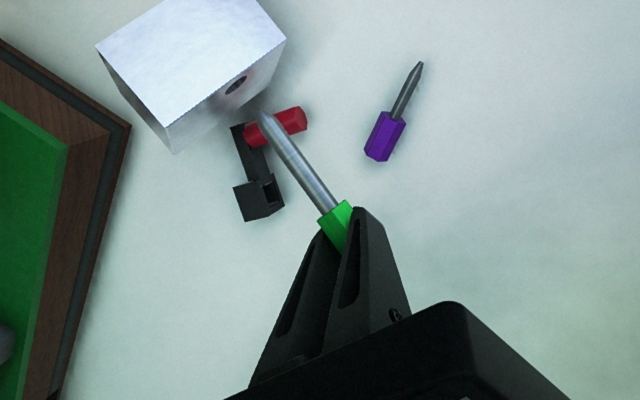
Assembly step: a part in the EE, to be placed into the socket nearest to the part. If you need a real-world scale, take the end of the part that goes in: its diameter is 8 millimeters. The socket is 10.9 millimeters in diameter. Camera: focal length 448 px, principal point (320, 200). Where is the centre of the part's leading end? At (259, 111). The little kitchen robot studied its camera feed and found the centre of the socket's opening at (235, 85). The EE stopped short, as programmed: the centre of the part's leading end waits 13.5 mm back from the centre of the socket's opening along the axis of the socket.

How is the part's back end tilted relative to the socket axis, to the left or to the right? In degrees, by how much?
4° left

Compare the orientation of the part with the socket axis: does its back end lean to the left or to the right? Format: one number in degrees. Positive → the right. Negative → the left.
-4

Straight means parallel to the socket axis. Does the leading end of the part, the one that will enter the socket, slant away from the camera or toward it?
away

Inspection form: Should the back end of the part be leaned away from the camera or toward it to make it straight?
The back end should be leaned 5° away from the camera.

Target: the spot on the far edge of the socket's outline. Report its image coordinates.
(238, 87)

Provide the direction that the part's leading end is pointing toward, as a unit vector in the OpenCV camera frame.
[-0.59, -0.81, 0.00]

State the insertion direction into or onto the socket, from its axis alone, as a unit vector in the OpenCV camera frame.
[-0.64, -0.76, -0.09]

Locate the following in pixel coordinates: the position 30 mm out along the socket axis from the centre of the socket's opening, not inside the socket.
(286, 145)

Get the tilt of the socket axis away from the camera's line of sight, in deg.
77

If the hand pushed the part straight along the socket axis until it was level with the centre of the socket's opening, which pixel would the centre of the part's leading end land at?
(236, 84)

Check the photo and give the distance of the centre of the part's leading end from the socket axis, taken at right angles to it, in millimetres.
0.6
